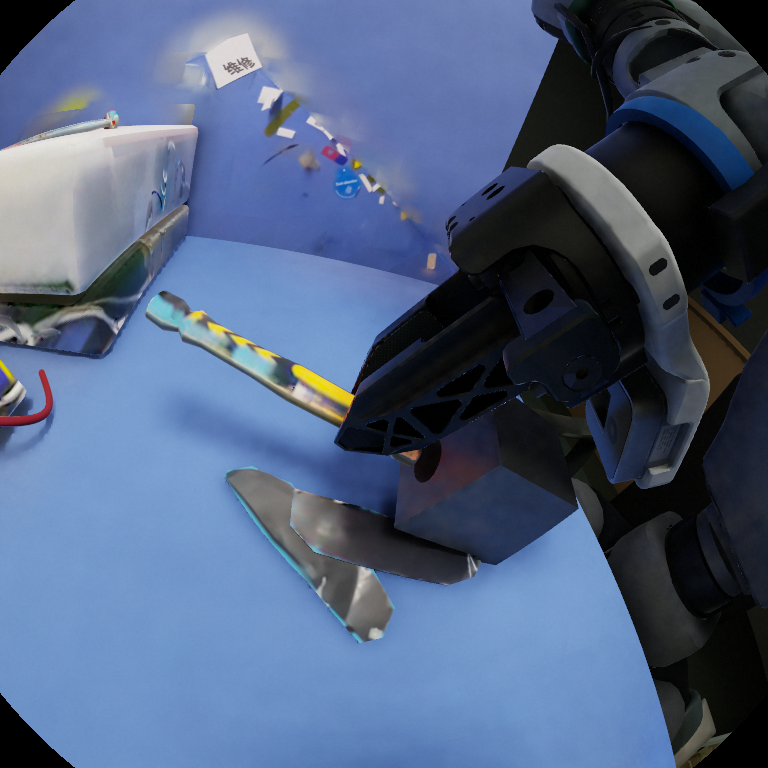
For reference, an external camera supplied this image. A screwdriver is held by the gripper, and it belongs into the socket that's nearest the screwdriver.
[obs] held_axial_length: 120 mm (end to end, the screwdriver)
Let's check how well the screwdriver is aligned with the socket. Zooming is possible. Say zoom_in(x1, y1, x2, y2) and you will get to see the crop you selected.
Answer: zoom_in(270, 330, 530, 590)
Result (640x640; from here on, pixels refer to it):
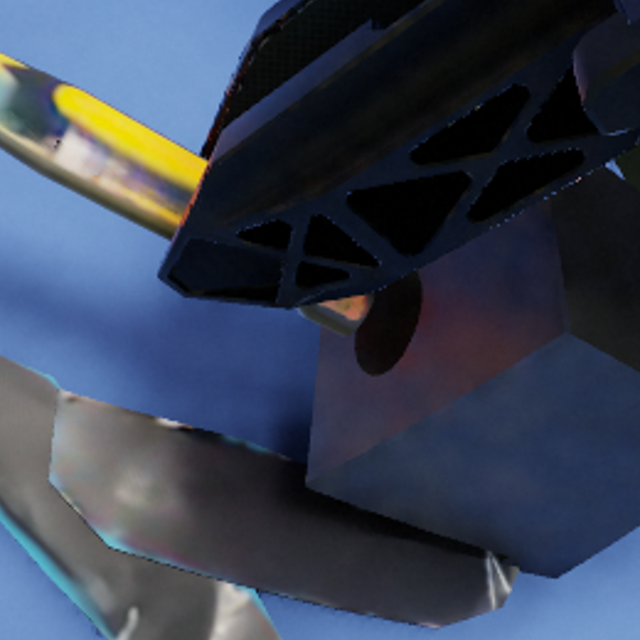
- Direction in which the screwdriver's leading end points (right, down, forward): [0.84, 0.48, 0.26]
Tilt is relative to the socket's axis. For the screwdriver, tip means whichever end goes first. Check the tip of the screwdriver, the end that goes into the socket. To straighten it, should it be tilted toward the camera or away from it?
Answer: Away from it
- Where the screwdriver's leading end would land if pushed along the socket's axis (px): (397, 309)
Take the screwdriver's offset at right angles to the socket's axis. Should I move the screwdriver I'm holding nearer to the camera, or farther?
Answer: I should move it farther.
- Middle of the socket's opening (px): (387, 318)
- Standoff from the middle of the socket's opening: 0.0087 m
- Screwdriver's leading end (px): (357, 288)
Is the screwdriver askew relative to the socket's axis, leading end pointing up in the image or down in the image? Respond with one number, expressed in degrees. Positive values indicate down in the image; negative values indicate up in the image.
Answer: -0.7
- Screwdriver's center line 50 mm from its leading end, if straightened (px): (86, 141)
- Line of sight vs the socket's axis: 60.3°
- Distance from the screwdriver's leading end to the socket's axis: 0.0028 m
